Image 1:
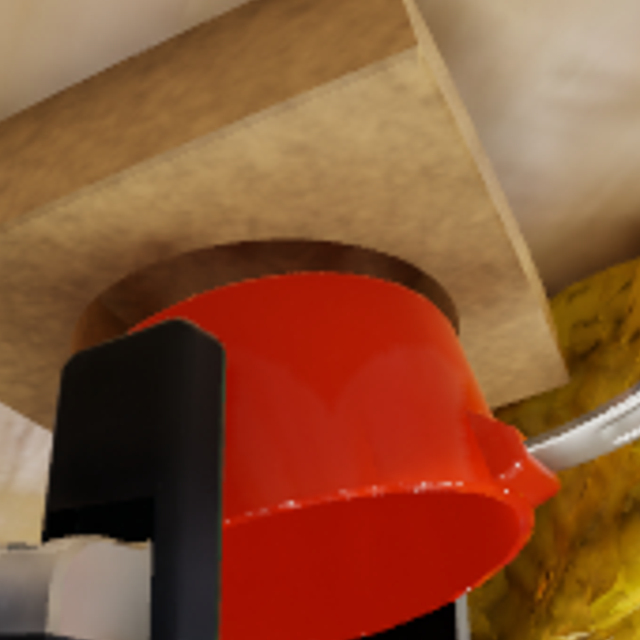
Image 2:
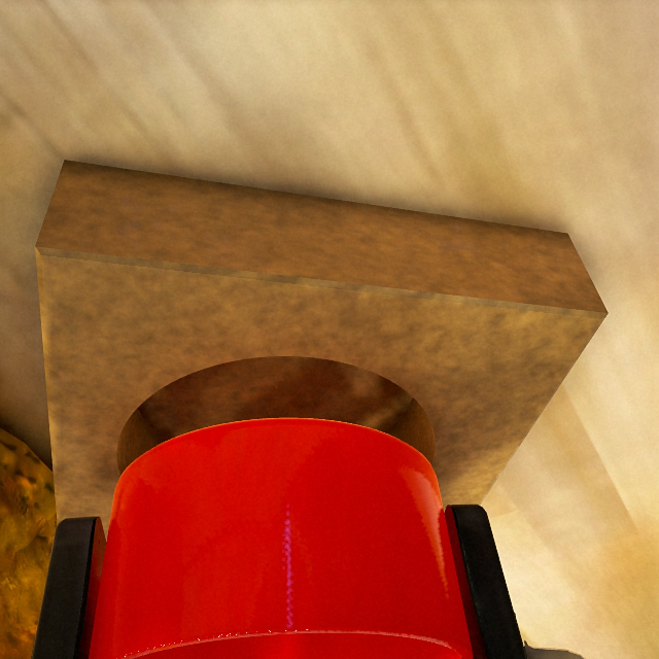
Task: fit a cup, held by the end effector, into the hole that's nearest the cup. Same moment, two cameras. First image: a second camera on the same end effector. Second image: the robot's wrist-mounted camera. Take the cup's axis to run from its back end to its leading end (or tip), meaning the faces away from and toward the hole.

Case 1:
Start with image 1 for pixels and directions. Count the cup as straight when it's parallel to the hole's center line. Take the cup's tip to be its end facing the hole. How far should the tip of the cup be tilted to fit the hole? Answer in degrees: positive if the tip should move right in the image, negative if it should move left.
+7.4°
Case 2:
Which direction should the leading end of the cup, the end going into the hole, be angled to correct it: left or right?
right
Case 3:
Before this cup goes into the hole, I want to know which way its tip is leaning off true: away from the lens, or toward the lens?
Away from the lens
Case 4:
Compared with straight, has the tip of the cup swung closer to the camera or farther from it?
farther
